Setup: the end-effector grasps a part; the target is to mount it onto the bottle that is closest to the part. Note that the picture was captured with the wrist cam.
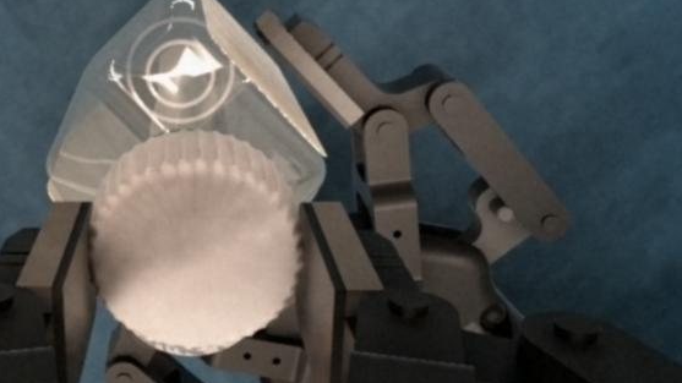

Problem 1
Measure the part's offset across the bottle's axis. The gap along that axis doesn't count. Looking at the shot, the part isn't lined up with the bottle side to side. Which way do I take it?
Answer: Left

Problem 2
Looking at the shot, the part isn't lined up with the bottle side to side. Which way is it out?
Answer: Right

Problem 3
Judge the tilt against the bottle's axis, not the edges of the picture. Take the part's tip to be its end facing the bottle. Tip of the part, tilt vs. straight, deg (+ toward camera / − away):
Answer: 5.8°

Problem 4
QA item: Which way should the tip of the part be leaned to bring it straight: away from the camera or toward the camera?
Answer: The tip should be leaned 5.8° away from the camera.

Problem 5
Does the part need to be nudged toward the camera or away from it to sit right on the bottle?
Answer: Away from it

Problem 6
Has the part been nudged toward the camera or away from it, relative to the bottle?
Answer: Toward it
